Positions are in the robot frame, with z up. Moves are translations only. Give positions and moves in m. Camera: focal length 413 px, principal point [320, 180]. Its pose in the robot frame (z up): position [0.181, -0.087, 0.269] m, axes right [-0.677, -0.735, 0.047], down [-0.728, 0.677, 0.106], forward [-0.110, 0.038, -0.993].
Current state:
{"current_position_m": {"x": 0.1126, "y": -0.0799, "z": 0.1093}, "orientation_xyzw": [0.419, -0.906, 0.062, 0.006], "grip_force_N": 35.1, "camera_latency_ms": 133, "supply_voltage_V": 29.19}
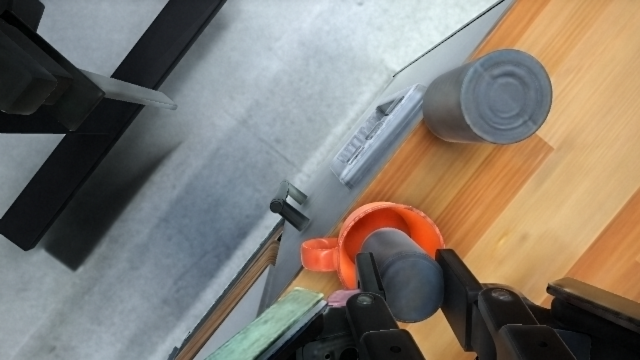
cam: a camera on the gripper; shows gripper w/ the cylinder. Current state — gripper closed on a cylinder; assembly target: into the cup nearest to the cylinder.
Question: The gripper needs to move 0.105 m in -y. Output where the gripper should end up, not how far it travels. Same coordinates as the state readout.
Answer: {"x": 0.1126, "y": -0.1849, "z": 0.1093}

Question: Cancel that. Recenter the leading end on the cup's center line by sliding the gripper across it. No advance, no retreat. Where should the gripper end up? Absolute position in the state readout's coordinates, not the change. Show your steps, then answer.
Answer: Now at {"x": 0.1126, "y": -0.0799, "z": 0.1093}
Move by {"x": -0.0061, "y": 0.0001, "z": 0.0000}
x: 0.1126 - 0.0061 = 0.1065
y: -0.0799 + 0.0001 = -0.0798
z: 0.1093 + 0.0000 = 0.1093
Answer: {"x": 0.1065, "y": -0.0798, "z": 0.1093}
